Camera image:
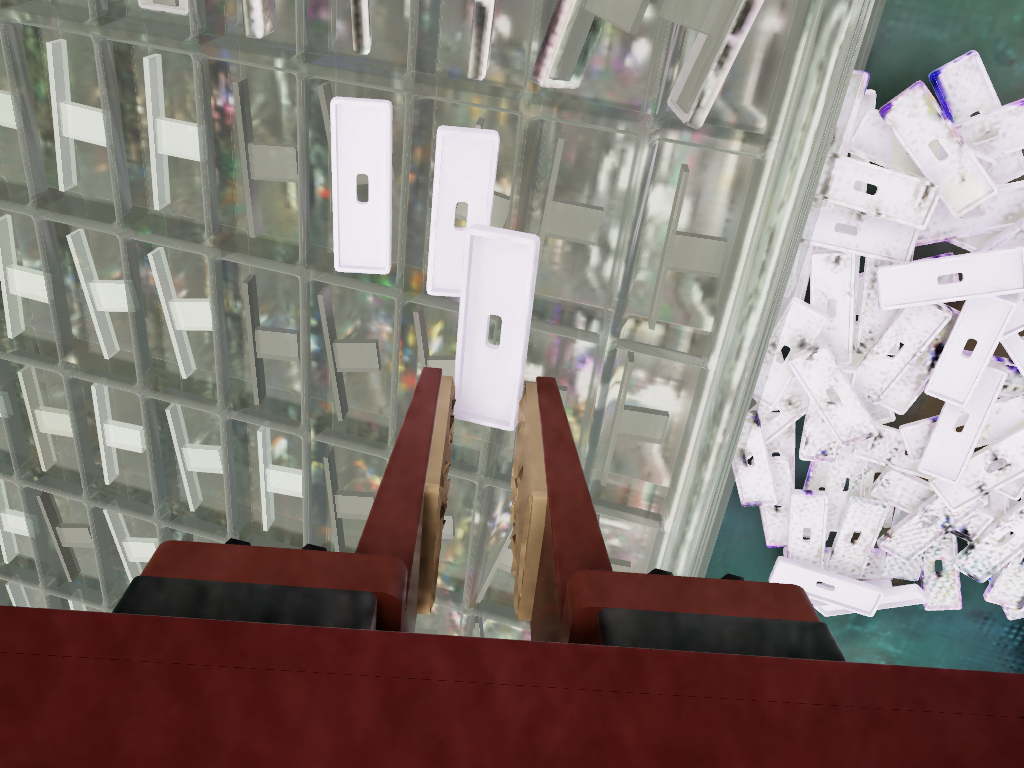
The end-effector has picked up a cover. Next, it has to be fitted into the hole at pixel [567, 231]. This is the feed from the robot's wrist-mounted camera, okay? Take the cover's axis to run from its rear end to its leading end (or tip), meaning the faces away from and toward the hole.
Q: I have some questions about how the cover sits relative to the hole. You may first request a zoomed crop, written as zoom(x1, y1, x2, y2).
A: zoom(260, 10, 760, 510)
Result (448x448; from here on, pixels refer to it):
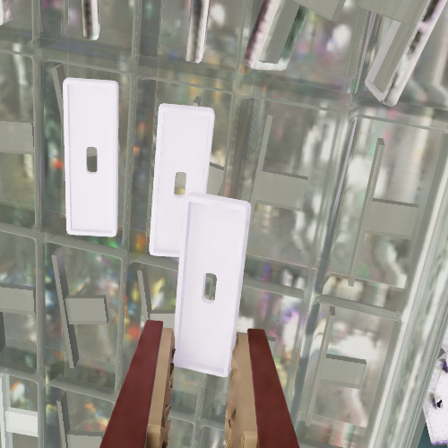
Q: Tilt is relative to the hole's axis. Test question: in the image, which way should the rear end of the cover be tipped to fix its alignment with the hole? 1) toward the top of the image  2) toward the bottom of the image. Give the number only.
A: 2
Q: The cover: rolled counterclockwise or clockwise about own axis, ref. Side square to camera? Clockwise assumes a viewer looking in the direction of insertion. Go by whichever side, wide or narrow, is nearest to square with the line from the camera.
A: Counterclockwise
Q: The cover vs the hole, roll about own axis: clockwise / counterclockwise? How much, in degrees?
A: Counterclockwise, 1°
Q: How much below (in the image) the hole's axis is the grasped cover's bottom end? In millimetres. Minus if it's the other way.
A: 7.6
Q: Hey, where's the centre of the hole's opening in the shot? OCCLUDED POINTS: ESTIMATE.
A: (275, 198)
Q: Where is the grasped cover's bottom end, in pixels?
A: (211, 285)
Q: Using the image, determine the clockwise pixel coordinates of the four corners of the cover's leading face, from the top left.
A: (188, 189), (252, 201), (232, 371), (175, 358)
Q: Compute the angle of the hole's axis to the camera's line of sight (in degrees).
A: 22°
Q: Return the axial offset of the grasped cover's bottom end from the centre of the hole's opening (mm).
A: 30.9 mm
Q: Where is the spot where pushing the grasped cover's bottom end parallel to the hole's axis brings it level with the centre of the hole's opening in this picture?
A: (248, 228)
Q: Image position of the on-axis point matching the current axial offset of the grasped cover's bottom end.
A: (242, 251)
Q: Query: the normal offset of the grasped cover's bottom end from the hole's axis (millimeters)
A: 9.6 mm
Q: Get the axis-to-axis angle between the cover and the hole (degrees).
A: 2°
